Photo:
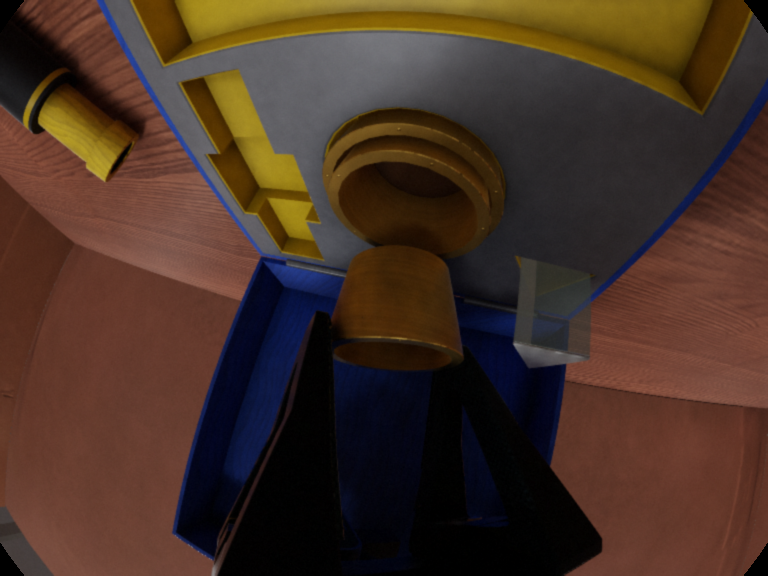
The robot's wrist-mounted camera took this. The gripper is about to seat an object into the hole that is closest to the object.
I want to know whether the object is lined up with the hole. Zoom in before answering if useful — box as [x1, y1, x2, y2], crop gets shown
[230, 50, 570, 390]
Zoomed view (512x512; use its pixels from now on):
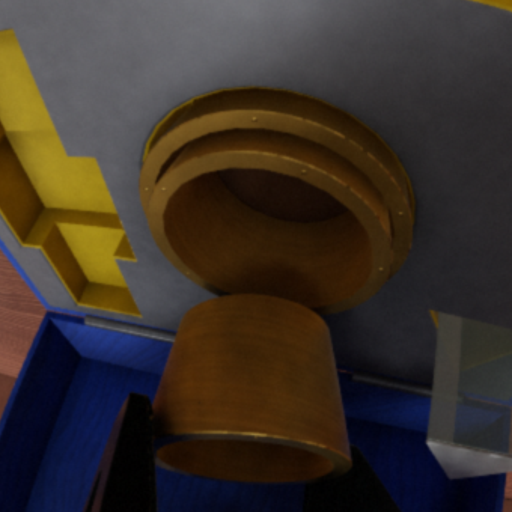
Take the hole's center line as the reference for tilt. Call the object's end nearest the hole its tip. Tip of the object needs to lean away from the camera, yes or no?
No
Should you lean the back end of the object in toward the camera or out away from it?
away
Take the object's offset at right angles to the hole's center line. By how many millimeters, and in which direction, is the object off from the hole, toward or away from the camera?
19.8 mm away from the camera
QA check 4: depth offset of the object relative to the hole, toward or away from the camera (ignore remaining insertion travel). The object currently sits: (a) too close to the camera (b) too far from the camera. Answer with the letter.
b
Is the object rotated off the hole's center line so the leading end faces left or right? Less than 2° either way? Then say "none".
Left
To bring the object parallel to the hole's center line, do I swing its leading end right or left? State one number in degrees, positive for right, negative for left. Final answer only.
+10
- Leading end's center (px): [254, 334]
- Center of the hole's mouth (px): [265, 249]
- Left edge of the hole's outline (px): [163, 221]
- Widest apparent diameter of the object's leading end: 151 px
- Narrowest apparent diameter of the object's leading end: 74 px
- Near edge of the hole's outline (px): [285, 174]
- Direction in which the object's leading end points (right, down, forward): [0.09, -0.90, 0.43]
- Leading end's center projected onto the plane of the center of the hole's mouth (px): [264, 300]
